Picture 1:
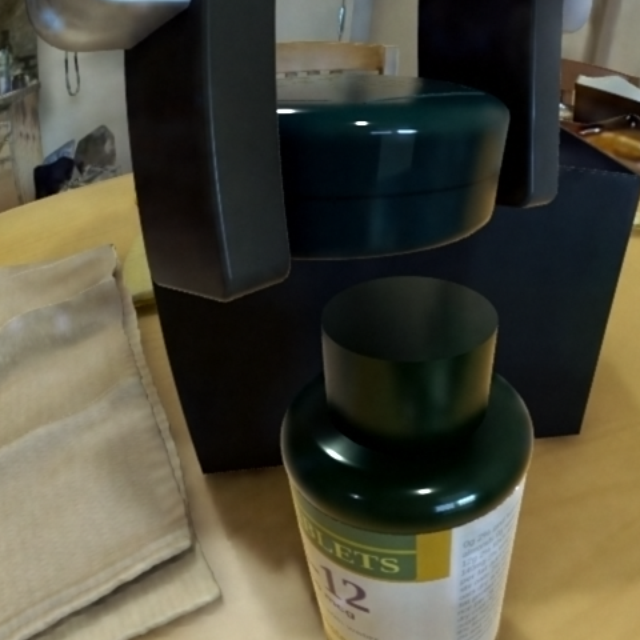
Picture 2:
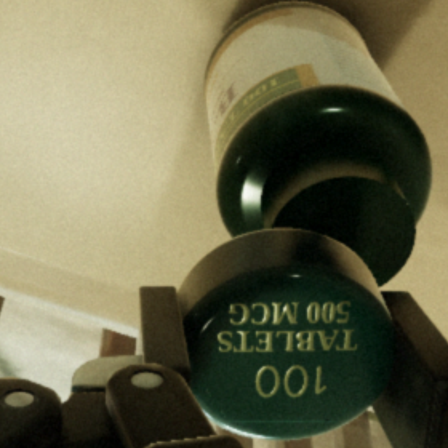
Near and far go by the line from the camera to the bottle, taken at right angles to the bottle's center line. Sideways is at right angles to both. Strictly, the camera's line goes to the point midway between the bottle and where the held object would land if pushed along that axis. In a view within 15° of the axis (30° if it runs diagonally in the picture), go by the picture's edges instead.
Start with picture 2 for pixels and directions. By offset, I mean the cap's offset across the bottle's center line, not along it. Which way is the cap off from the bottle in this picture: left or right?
left
